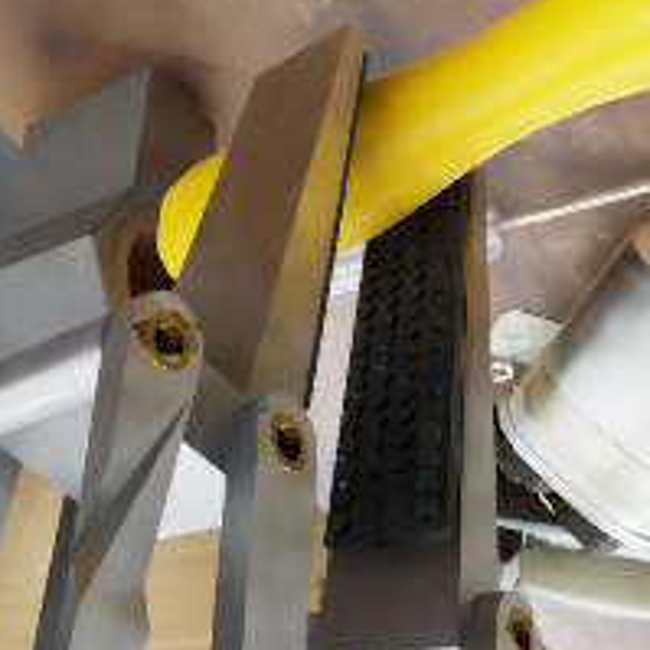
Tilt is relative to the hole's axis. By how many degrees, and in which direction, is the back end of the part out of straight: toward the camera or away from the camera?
7°, toward the camera
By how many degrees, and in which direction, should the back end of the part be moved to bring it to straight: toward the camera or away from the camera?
7°, away from the camera
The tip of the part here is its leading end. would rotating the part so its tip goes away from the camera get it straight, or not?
no
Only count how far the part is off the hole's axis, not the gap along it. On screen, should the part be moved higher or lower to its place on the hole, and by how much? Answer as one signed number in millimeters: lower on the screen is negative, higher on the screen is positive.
-7.8 mm
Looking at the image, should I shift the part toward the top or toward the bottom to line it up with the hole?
Shift it toward the bottom of the image.
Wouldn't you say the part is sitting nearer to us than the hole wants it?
Yes
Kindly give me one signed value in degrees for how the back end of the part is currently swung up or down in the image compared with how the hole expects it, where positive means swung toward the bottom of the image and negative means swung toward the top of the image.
-7°
